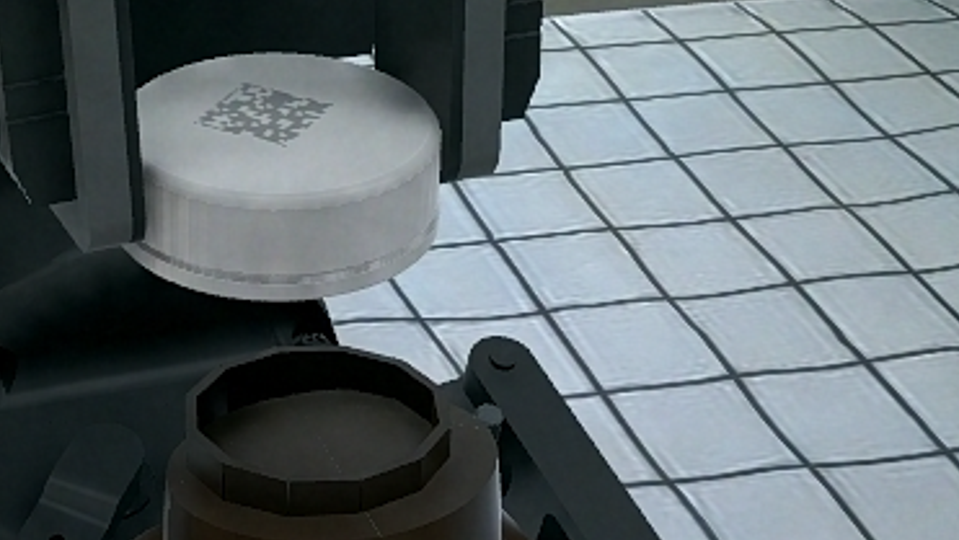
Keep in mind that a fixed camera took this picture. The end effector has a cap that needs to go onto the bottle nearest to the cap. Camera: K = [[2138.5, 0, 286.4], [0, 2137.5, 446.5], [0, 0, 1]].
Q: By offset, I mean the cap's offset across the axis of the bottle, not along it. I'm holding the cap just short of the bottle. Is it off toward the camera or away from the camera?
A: It's off away from the camera.
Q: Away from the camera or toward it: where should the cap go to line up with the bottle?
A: Toward it
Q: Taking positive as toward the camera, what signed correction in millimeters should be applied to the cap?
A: +6 mm
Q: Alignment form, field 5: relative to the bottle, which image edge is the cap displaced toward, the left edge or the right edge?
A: Left edge
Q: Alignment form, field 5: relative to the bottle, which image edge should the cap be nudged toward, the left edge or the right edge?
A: Right edge
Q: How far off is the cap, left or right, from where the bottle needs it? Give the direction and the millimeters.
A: 5 mm left
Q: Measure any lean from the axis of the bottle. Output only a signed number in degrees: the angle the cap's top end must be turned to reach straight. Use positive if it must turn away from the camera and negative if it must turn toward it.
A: 3.7
